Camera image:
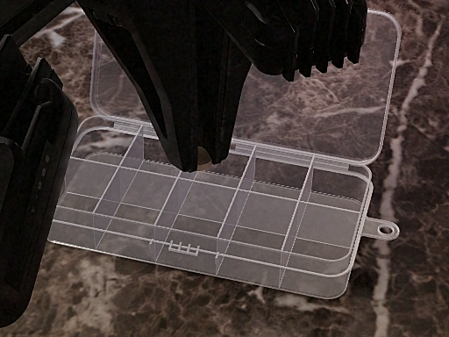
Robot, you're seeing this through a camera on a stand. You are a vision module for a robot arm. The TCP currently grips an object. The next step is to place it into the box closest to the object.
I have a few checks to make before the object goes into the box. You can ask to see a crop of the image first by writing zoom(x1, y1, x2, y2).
zoom(120, 110, 280, 270)
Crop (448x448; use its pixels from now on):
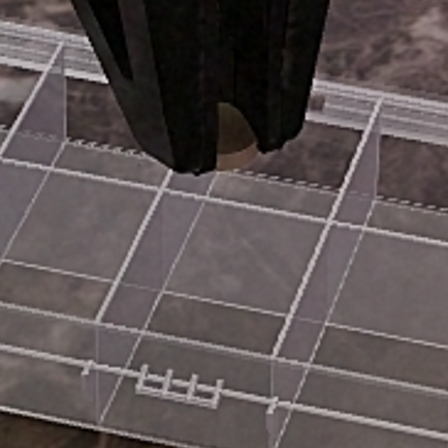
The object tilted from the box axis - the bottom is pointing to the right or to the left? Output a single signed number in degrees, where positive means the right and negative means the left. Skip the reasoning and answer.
0
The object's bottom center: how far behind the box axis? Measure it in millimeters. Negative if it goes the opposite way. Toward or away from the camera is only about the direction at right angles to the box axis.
-0.2
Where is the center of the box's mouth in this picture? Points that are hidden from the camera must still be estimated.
(215, 271)
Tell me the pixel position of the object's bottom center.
(216, 153)
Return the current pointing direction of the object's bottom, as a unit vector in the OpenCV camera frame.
[-0.02, 0.79, 0.61]
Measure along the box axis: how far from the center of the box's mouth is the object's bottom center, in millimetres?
21.3 mm
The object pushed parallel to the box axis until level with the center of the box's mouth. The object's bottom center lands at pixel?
(214, 273)
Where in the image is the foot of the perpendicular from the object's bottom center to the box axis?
(217, 152)
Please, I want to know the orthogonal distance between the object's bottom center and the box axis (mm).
0.3
